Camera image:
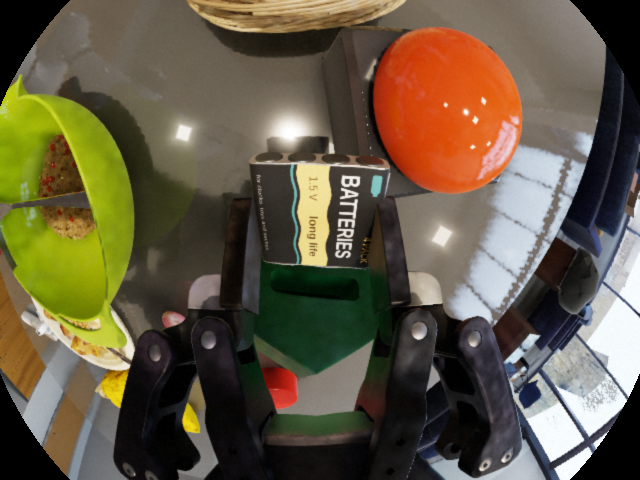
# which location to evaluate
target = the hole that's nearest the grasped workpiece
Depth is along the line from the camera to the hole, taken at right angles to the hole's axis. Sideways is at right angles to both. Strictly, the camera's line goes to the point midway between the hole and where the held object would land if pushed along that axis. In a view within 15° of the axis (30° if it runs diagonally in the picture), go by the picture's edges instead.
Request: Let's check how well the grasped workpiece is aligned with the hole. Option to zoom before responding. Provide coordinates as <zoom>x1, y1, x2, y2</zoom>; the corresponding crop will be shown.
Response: <zoom>180, 110, 390, 320</zoom>
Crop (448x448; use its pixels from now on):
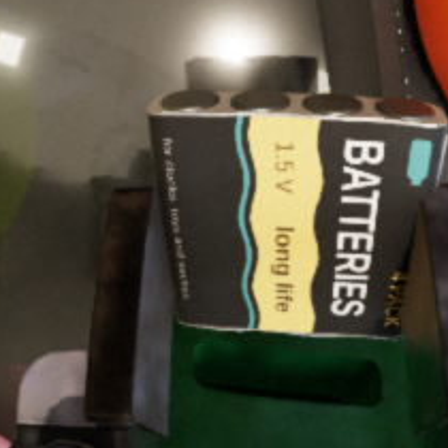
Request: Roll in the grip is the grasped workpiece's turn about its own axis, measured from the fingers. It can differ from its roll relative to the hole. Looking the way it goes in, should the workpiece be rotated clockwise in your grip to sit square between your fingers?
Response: No
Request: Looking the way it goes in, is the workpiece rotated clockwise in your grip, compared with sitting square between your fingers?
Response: Yes
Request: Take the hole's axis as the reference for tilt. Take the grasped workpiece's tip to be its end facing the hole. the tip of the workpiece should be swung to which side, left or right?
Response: left
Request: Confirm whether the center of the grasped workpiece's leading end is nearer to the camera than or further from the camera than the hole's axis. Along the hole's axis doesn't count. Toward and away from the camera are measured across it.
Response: Nearer
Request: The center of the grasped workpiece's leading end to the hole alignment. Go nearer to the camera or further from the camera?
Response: Further
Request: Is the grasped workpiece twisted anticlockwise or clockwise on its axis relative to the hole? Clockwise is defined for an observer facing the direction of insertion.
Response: Clockwise
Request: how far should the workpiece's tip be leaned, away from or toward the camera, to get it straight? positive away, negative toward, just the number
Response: +8.7°
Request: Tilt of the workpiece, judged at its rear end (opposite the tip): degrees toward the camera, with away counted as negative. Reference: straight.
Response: -8.7°
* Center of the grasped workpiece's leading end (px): (291,317)
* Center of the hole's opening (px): (291,374)
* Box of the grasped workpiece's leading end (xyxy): [171, 291, 409, 343]
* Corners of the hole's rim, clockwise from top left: (195,336), (379,360), (384,408), (190,388)
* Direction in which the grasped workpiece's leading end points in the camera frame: [-0.02, 0.79, 0.61]
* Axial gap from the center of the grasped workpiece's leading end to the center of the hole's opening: 25.5 mm
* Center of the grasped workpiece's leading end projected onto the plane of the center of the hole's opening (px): (262,371)
